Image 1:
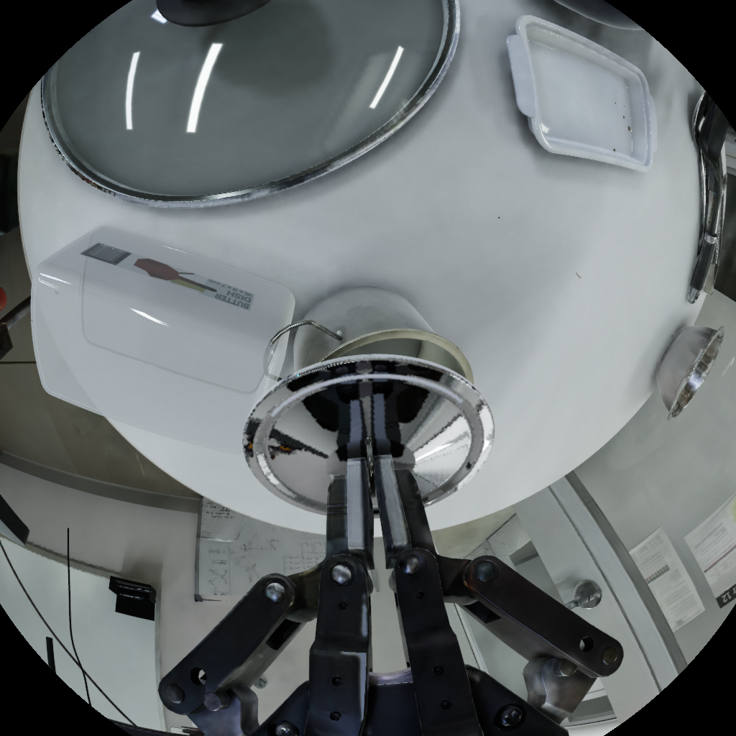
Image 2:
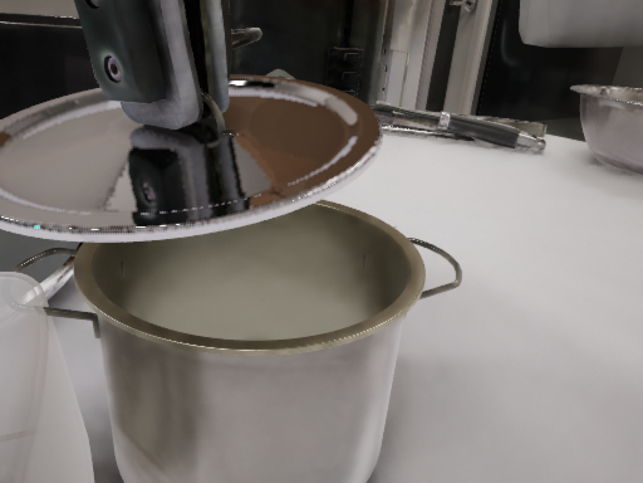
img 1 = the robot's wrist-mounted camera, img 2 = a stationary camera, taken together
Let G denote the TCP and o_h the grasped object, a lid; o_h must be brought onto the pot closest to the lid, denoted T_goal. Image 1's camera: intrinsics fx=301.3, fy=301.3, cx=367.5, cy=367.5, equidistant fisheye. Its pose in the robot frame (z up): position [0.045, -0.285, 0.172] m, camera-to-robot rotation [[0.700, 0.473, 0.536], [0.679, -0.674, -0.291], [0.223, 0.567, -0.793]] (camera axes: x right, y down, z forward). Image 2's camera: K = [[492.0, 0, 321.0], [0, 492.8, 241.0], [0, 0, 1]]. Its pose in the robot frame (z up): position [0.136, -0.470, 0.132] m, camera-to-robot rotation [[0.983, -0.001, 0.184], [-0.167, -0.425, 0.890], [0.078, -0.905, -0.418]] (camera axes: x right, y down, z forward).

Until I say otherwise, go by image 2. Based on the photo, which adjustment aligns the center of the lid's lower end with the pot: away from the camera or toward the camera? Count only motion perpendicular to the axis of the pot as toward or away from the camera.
away
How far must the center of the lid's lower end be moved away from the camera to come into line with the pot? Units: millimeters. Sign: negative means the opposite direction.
3
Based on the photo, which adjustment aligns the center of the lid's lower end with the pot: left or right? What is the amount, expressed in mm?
right, 20 mm
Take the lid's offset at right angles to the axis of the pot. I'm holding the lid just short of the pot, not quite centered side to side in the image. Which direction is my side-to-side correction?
Rightward.
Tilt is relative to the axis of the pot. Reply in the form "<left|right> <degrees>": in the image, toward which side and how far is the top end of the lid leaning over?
left 7
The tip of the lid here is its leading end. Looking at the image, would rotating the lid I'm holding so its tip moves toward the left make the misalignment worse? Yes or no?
No
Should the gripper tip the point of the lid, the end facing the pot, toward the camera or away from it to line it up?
Toward the camera
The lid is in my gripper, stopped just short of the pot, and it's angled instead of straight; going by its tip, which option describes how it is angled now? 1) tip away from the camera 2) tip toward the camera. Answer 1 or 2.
1
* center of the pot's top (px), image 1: [387, 416]
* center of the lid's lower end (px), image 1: [370, 459]
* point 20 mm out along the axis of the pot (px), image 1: [398, 446]
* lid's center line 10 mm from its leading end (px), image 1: [372, 479]
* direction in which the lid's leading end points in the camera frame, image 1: [-0.06, -0.59, 0.81]
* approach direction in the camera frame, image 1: [-0.22, -0.57, 0.79]
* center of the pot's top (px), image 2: [258, 246]
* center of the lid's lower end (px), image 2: [183, 137]
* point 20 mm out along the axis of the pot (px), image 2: [259, 181]
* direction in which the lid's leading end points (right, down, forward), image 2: [0.02, 0.84, 0.54]
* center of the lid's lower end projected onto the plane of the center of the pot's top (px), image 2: [188, 252]
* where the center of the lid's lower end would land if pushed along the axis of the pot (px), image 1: [354, 405]
